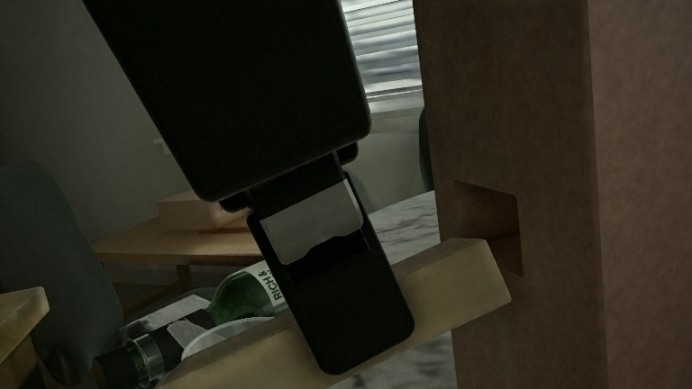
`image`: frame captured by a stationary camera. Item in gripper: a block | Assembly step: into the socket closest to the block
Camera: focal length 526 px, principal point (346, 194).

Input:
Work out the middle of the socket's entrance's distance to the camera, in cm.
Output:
13.7 cm
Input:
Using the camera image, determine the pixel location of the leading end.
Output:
(480, 265)
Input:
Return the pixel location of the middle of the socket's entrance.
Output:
(485, 224)
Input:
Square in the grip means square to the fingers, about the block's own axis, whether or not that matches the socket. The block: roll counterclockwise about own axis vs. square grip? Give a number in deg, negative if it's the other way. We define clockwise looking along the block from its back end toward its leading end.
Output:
12
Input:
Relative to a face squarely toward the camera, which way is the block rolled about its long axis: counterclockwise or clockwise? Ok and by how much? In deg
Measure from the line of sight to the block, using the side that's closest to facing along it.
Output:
clockwise, 11 degrees
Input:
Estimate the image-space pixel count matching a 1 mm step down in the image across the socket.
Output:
4.0
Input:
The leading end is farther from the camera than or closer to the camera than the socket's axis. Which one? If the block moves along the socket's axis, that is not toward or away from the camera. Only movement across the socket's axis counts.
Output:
closer
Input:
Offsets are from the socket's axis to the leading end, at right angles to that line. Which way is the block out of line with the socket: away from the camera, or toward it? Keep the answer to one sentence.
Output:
It is out of line toward the camera.
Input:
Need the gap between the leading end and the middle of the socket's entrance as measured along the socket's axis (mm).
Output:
6.3 mm
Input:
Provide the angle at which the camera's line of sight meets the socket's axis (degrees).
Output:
62 degrees
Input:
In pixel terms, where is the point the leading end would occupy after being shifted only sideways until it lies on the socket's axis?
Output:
(462, 229)
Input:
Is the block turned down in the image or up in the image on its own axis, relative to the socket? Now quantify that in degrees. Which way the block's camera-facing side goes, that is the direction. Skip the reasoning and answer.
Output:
up, 15 degrees
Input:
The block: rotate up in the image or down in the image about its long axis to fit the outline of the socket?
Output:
down
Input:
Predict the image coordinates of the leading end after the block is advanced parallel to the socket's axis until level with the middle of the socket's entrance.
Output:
(503, 259)
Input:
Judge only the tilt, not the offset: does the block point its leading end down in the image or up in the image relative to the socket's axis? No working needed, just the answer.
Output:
up
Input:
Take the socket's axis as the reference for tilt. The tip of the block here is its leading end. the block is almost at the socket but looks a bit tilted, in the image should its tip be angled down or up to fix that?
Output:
its tip should be angled down.
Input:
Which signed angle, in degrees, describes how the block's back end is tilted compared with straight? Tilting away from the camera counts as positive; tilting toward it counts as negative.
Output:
+10°
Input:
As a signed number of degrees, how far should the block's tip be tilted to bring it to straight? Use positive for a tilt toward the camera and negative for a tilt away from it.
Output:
-10°
